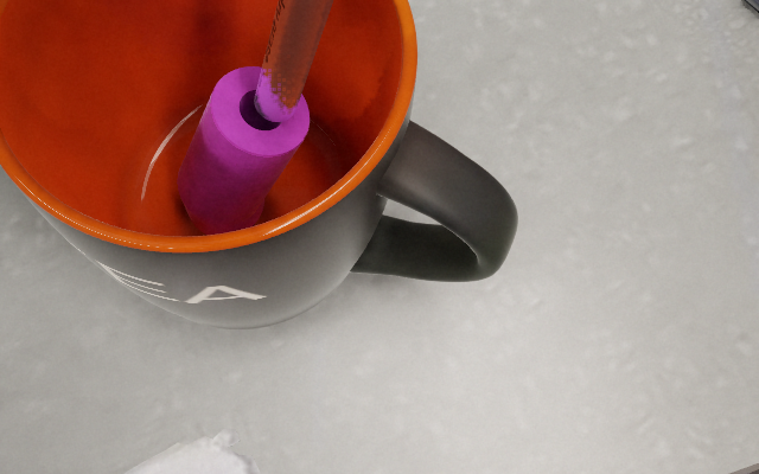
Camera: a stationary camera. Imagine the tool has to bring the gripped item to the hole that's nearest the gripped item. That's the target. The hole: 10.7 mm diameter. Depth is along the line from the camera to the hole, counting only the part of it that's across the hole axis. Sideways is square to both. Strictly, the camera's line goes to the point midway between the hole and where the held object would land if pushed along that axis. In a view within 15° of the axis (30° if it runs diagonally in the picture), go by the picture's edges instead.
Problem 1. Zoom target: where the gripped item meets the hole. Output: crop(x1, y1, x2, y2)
crop(210, 0, 370, 160)
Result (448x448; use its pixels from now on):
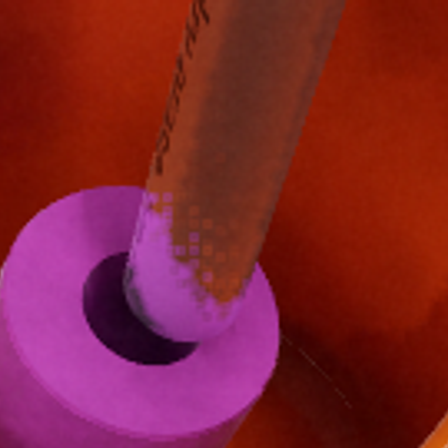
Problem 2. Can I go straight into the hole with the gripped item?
Not yet. Tilt the gripped item's tail end 6.4° right and 5.5° away from the camera, pivoting on its leading end. Move the gripped item 2.0 mm left and 1.5 mm towards the camera. Then push it straight in.
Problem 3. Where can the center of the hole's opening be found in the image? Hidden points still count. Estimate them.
(145, 308)
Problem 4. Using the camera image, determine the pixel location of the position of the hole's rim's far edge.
(171, 261)
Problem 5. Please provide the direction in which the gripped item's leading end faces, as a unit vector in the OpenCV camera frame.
[-0.25, 0.33, 0.91]
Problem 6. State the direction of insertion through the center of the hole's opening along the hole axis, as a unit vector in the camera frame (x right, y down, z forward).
[-0.38, 0.36, 0.85]
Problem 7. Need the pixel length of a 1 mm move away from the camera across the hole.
10.1
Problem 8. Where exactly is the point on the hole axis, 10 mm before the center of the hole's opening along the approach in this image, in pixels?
(179, 246)
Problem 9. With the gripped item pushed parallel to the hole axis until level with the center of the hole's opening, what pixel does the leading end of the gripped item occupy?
(174, 307)
